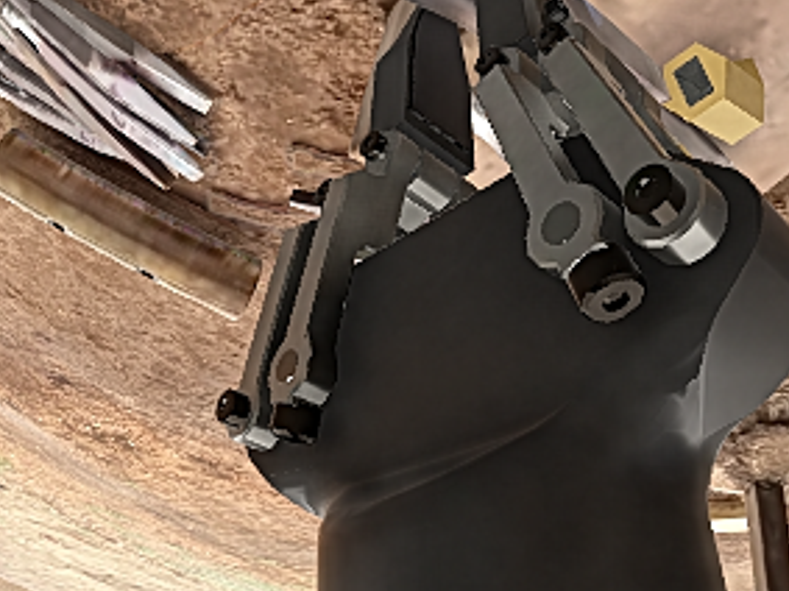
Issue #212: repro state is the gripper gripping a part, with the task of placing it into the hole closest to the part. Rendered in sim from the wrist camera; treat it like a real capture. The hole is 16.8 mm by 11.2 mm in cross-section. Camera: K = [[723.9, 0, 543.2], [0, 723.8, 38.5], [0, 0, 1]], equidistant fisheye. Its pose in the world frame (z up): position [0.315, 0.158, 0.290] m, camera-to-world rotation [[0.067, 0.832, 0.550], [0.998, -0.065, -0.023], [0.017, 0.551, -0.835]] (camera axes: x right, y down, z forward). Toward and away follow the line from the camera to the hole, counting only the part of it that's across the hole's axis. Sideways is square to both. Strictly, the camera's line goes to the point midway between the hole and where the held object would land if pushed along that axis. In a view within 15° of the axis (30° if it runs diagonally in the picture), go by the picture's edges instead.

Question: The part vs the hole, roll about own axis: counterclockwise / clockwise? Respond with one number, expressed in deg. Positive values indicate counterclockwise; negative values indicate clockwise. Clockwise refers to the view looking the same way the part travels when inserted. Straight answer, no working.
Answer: -9

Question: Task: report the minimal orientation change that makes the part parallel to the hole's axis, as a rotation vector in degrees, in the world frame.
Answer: [8, -7, 4]

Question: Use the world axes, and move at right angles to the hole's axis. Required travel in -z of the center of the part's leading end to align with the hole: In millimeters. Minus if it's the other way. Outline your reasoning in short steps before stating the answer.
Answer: Move down in the image ≈ -8.5 mm, along [0.70, -0.58, 0.42]
Move away from the camera ≈ 1.0 mm, along [0.03, -0.57, -0.82]
z: -8.5 × 0.42 + 1.0 × -0.82 = -4.4 mm
Answer: +4.4

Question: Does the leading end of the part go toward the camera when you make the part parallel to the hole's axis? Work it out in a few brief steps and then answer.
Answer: If it were straight, the part would be seen about 36° from end-on
It's seen about 25° from end-on
Its back end leans 36 - 25 = 11° toward the camera, so its leading end points away from the camera
Answer: yes

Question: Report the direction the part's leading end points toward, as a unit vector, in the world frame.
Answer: [0.70, 0.48, -0.53]

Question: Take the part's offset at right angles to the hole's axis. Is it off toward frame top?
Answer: No
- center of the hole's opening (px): [693, 81]
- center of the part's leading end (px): [660, 85]
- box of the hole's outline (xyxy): [675, 58, 711, 104]
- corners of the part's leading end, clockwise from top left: [648, 71], [661, 66], [672, 100], [660, 105]
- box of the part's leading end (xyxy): [648, 66, 672, 105]
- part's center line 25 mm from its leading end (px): [635, 71]
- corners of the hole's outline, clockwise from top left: [675, 73], [696, 58], [711, 89], [690, 104]
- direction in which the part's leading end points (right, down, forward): [0.51, 0.26, 0.82]
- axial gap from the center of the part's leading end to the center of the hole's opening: 19.4 mm
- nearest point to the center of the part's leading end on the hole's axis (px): [670, 66]
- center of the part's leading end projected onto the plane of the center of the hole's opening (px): [684, 99]
